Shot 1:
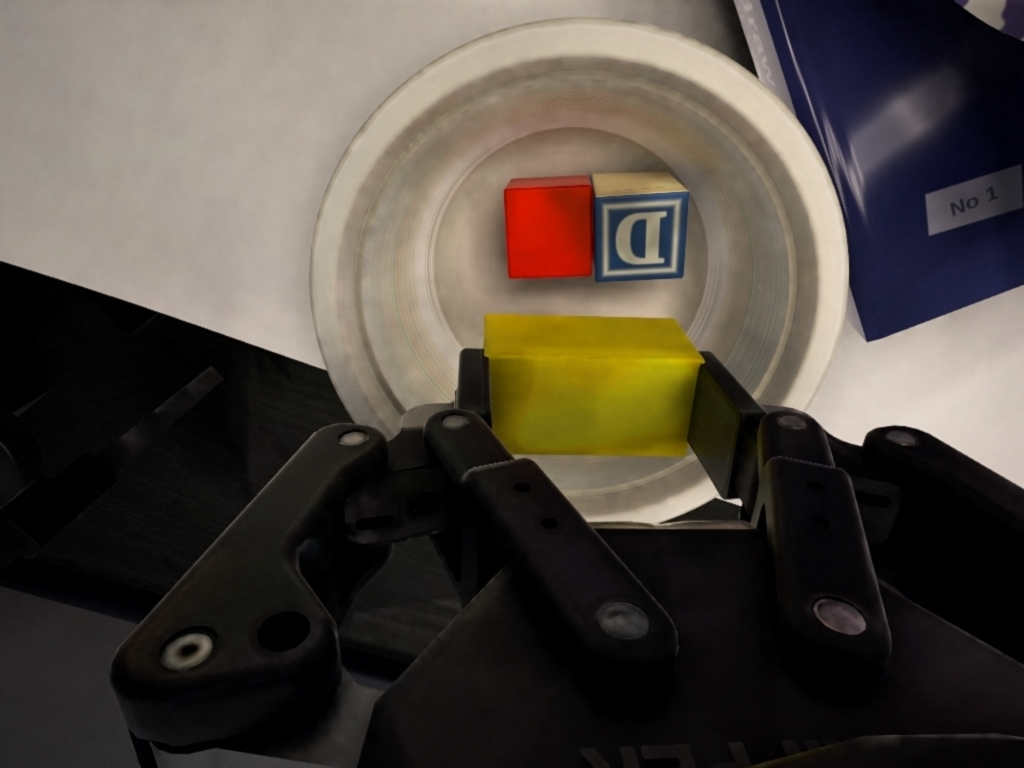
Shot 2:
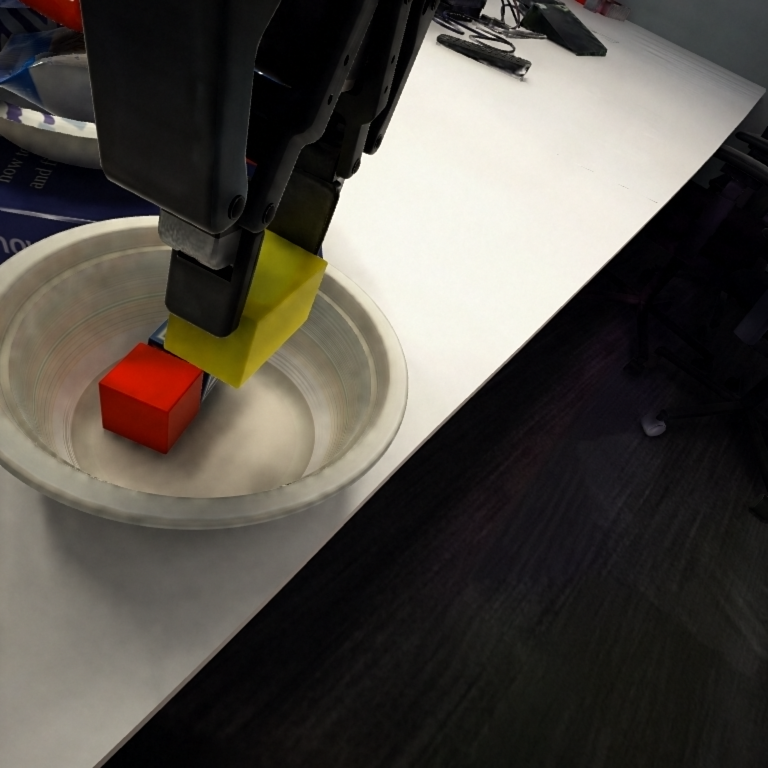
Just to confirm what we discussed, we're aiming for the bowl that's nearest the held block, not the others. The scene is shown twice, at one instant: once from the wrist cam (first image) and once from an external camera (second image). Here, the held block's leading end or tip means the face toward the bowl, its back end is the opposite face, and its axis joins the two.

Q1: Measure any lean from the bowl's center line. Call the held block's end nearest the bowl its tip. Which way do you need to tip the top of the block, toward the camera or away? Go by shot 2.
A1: toward
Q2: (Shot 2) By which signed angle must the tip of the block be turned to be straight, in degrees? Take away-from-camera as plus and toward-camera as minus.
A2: +4°
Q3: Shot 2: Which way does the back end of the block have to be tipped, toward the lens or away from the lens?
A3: Toward the lens
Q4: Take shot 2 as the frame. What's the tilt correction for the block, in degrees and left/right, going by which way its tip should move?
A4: 5° right
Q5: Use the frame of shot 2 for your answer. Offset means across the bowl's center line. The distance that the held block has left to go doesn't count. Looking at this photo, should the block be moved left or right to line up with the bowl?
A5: It should be moved left.
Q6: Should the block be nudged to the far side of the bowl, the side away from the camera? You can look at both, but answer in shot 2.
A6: Yes
